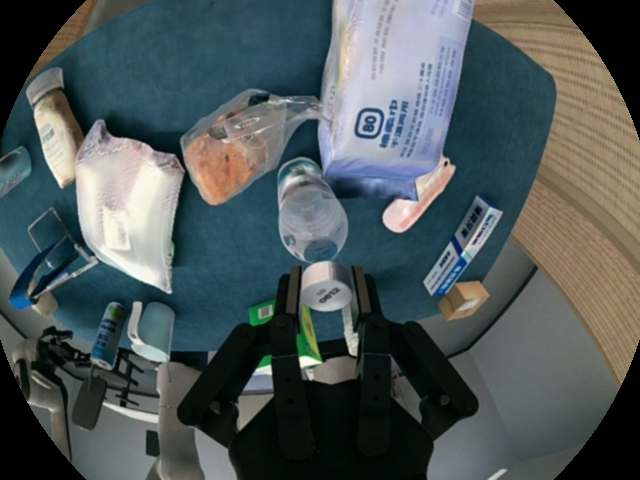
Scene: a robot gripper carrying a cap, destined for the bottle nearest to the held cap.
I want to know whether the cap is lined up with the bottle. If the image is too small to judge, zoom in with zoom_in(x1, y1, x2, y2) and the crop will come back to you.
zoom_in(270, 230, 370, 330)
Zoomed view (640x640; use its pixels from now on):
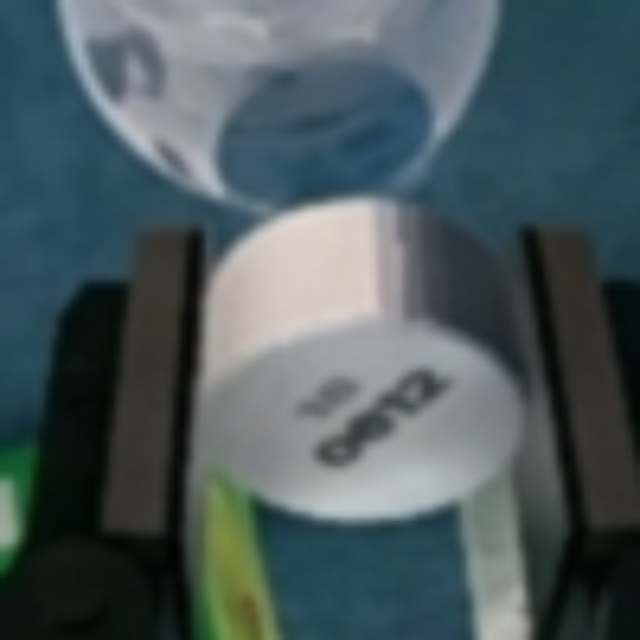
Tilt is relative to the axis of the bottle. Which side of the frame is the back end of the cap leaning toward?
Left
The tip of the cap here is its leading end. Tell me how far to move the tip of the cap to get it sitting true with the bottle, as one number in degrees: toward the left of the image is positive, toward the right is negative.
9.8°
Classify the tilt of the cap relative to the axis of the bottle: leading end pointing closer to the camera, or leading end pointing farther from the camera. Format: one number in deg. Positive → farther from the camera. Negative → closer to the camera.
2.6
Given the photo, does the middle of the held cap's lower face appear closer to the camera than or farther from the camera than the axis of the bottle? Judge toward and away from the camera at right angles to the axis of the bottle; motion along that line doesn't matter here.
Closer
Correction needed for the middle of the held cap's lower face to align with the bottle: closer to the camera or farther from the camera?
Farther
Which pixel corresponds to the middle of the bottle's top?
[350, 226]
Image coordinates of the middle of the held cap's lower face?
[361, 304]
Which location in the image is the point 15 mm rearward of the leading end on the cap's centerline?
[366, 425]
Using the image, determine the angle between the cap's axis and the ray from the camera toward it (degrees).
47.5°
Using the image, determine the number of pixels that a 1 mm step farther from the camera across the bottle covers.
6.5
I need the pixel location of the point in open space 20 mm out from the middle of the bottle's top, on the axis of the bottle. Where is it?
[390, 368]
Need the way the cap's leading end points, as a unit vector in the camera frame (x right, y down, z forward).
[-0.01, -0.62, 0.79]
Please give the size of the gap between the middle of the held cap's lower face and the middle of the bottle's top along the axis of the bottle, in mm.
14.2 mm
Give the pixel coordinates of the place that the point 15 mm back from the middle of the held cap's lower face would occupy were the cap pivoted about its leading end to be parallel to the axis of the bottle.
[394, 423]
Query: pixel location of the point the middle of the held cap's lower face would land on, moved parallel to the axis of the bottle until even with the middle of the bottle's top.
[334, 206]
